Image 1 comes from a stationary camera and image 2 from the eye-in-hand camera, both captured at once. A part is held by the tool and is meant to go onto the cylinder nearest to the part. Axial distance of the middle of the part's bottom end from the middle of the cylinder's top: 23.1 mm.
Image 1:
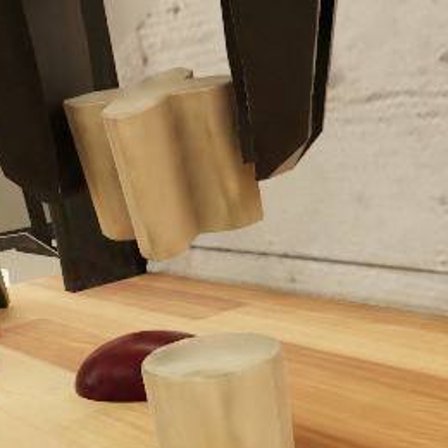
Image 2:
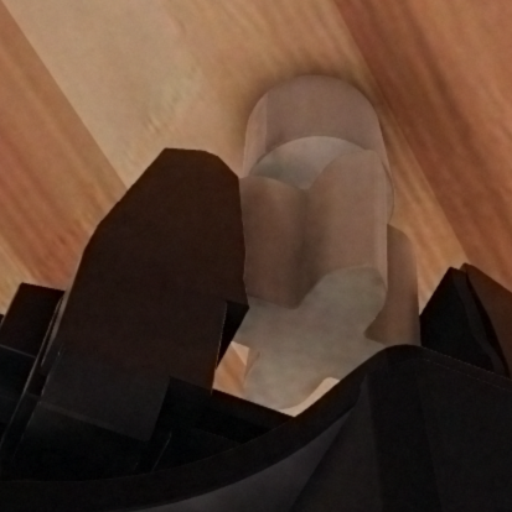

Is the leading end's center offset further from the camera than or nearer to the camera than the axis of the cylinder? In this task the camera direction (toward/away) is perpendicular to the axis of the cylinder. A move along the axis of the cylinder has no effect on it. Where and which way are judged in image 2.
Nearer
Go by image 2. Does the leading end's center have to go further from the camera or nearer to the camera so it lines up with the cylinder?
Further
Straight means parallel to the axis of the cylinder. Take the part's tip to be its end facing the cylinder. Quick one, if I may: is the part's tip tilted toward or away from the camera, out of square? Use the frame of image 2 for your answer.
Toward
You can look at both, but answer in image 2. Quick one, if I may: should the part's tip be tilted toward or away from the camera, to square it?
Away
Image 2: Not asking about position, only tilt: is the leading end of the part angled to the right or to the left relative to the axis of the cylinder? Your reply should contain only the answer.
Right
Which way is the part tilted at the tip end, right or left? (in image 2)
Right
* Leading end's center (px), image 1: (182, 226)
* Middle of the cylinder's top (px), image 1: (211, 352)
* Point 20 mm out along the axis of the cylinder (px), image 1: (195, 250)
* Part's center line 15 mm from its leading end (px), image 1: (163, 146)
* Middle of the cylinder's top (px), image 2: (318, 204)
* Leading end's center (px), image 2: (321, 222)
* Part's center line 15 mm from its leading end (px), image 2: (315, 292)
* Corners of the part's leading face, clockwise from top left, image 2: (218, 182), (376, 145), (419, 260), (272, 290)
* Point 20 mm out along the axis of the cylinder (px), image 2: (322, 264)
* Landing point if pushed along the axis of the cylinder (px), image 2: (316, 156)
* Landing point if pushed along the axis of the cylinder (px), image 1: (201, 340)
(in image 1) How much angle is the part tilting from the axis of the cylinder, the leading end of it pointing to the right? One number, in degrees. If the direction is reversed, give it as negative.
4
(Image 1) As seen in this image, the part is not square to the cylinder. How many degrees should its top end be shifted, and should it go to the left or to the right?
4 degrees, to the right
